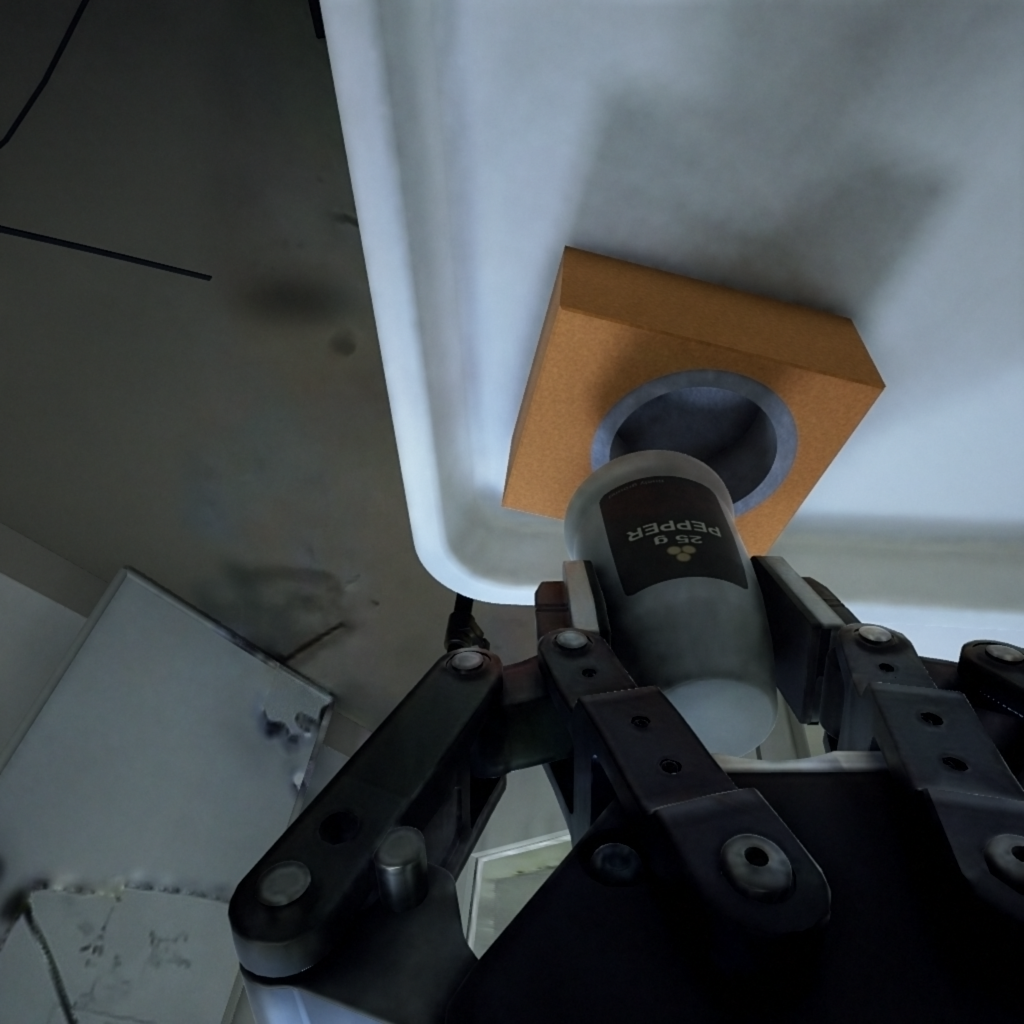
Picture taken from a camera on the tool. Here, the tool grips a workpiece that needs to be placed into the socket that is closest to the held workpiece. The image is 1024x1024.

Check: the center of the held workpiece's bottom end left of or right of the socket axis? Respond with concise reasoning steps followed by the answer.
Leading end at (646,522), socket at (691,456)
Gap along the axis ≈ 19.8 mm
Pushed straight in, it lands at (643,475)
Its miss has a component of 49.7 px left
Scale that way ≈ 3.49 px/mm
Offset = 49.7 / 3.49 = 14.2 mm
=> Left

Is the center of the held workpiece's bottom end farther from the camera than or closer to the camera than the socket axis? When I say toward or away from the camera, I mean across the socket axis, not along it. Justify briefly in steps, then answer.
Leading end at (646,522), socket at (691,456)
Gap along the axis ≈ 19.8 mm
Pushed straight in, it lands at (643,475)
Its miss has a component of 14.1 px farther from the camera
Scale that way ≈ 2.6 px/mm
Offset = 14.1 / 2.6 = 5.4 mm
=> Farther

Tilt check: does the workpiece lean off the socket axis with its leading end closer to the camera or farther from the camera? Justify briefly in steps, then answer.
If it were straight, the workpiece would be seen about 45° from end-on
It's seen about 36° from end-on
Its back end leans 45 - 36 = 9° closer to the camera, so its leading end points farther from the camera
=> Farther

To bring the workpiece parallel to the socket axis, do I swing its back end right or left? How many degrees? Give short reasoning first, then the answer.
Leading end at (646,522)
50 mm back along its center line: (684,651)
If it were straight, that would be at (656,676)
The difference has a component of 30.7 px right
At about 4.59 px/mm, that's 30.7 / 4.59 = 6.7 mm
Its back end leans asin(6.7 / 50) = 8° that way, so its leading end points left
=> Left, 8°

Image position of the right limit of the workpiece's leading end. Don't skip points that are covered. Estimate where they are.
(731,507)

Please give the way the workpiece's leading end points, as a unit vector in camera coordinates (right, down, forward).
[0.00, -0.55, 0.84]

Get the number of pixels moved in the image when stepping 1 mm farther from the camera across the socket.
2.7
